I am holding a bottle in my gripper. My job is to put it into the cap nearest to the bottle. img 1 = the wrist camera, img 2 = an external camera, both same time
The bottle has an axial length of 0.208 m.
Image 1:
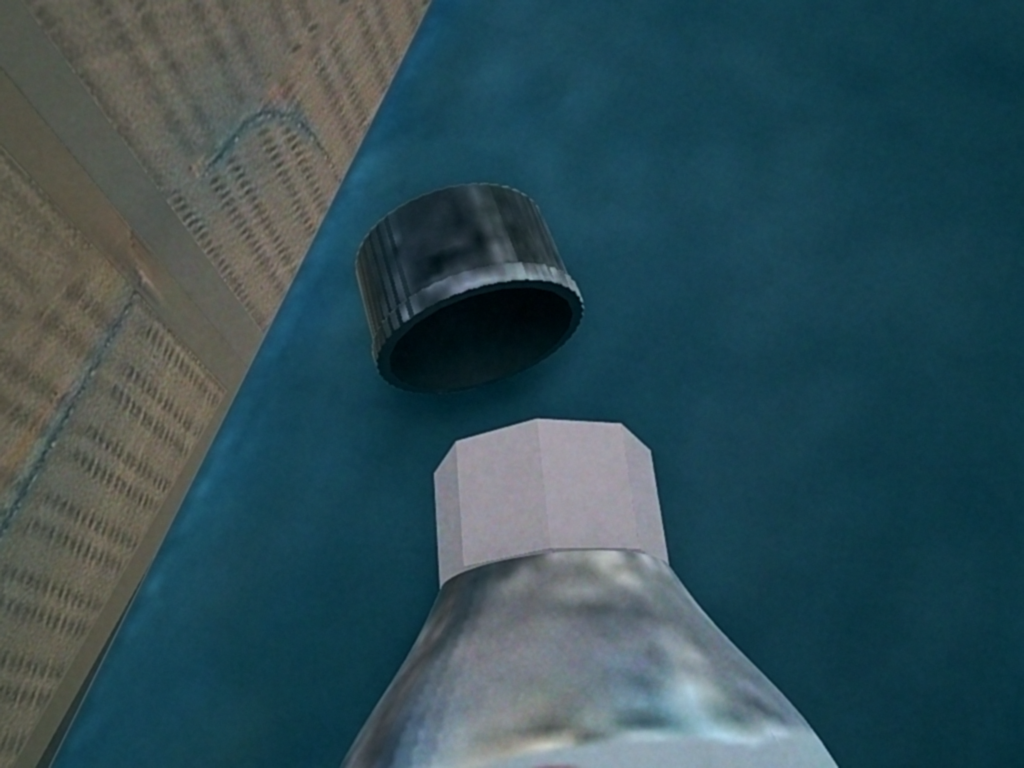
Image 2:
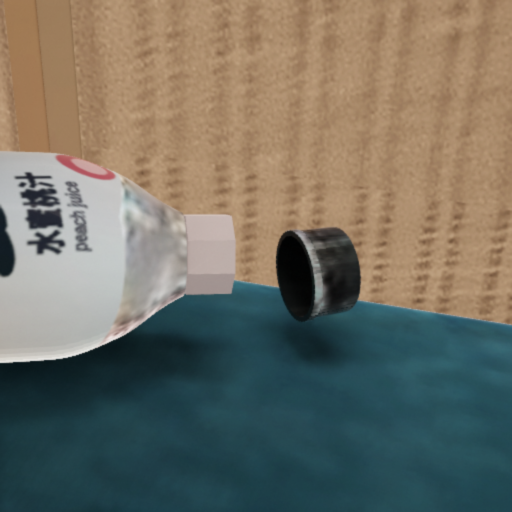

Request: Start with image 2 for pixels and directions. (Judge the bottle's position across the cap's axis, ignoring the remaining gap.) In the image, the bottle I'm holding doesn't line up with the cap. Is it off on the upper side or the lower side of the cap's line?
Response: upper
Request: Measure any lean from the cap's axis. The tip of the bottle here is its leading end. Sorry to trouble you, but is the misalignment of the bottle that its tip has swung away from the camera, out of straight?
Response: No
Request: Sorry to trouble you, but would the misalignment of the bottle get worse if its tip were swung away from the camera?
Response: No
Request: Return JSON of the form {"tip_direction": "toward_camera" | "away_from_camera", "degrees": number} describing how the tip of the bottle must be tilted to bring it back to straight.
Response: {"tip_direction": "away_from_camera", "degrees": 10}
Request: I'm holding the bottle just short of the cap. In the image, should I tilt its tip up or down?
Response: Up
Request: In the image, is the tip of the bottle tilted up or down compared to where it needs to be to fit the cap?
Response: down
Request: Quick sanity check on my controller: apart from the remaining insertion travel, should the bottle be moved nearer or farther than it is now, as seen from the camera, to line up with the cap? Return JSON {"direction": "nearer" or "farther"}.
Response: {"direction": "farther"}
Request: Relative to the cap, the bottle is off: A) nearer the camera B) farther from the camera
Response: A
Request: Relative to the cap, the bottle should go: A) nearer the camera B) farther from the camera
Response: B
